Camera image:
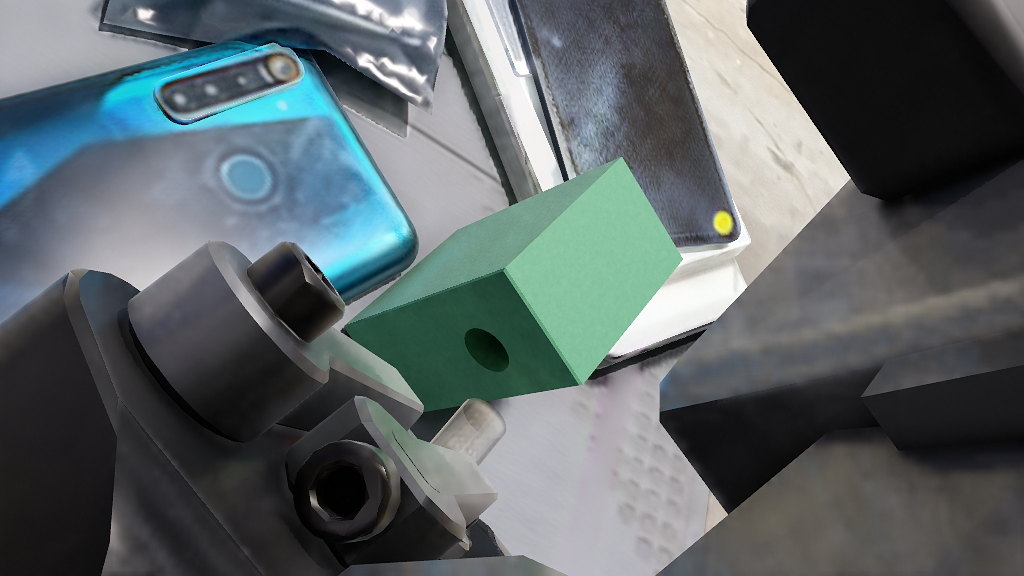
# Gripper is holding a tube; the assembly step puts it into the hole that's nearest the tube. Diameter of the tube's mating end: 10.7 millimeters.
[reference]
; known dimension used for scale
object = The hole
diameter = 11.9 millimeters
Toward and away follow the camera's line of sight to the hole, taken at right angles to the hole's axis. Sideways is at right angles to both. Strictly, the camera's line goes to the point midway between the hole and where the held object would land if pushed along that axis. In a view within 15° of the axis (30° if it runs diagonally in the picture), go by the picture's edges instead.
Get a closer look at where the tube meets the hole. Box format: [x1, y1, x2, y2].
[420, 260, 640, 480]
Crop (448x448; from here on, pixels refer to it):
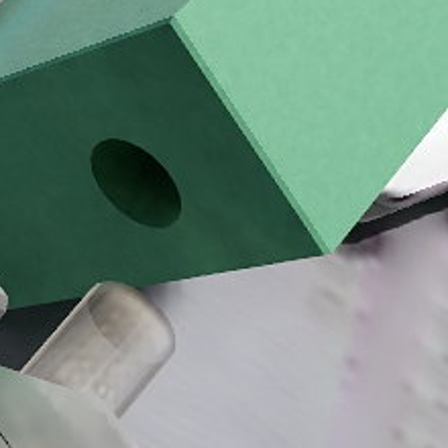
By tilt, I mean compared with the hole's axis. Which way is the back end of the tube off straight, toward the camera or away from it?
Toward the camera, by 4°.
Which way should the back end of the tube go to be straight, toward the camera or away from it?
Away from the camera, by 4°.
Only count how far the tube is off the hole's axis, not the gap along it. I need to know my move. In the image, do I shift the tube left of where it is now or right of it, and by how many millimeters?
Left of it, 10 mm
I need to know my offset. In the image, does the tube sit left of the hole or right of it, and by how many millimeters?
Right of it, 10 mm
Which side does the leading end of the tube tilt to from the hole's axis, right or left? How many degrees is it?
1 degree left
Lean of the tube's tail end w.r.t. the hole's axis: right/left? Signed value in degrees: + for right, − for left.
1
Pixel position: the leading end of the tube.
(131, 322)
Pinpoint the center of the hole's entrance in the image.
(135, 183)
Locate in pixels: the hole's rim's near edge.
(156, 159)
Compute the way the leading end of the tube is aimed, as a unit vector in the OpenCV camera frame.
[0.51, -0.53, 0.67]
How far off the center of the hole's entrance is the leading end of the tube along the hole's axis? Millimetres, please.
13 mm
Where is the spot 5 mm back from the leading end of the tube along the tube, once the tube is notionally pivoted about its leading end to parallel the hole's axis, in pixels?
(102, 354)
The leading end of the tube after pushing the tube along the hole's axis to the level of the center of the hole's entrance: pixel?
(202, 242)
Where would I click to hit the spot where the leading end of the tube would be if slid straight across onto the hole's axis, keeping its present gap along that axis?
(61, 261)
